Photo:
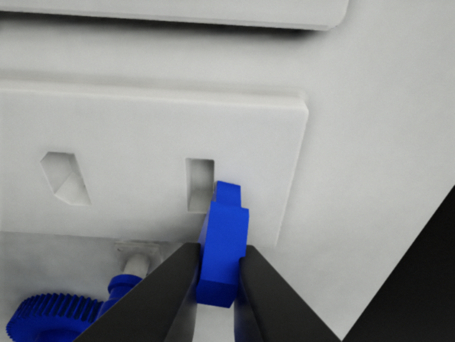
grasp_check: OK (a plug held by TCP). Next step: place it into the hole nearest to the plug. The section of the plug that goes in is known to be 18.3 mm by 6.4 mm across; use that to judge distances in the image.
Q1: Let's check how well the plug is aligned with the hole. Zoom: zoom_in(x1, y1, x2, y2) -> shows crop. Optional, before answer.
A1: zoom_in(80, 110, 310, 340)
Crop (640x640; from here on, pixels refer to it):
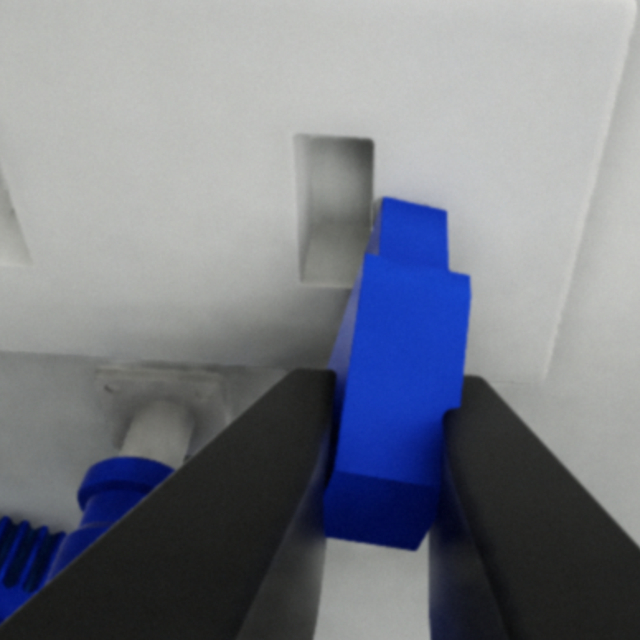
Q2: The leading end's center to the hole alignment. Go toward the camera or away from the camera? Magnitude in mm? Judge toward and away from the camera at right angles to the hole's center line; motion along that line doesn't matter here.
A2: Toward, 5.4 mm
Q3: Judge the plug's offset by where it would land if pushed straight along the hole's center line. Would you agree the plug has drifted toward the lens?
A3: No
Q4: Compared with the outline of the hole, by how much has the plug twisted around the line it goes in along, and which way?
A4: Clockwise, 12.6°.
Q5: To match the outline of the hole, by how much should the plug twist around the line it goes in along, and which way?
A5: Anticlockwise, 12.6°.
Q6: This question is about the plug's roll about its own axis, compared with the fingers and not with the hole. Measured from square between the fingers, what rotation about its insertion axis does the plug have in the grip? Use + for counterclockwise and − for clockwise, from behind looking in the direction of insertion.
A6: -12.1°
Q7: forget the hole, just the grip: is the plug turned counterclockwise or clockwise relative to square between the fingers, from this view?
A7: clockwise
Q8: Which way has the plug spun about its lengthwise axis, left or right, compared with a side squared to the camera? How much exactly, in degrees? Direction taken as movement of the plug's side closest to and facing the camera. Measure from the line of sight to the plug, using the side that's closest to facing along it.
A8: Right, 12.3°
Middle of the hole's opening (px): (334, 218)
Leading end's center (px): (391, 268)
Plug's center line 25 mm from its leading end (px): (378, 499)
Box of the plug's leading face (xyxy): [342, 196, 447, 331]
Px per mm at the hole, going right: 10.1
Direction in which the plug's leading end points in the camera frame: [0.02, -0.61, 0.80]
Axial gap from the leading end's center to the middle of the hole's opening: 0.5 mm
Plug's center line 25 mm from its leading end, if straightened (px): (372, 498)
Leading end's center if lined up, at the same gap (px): (333, 221)
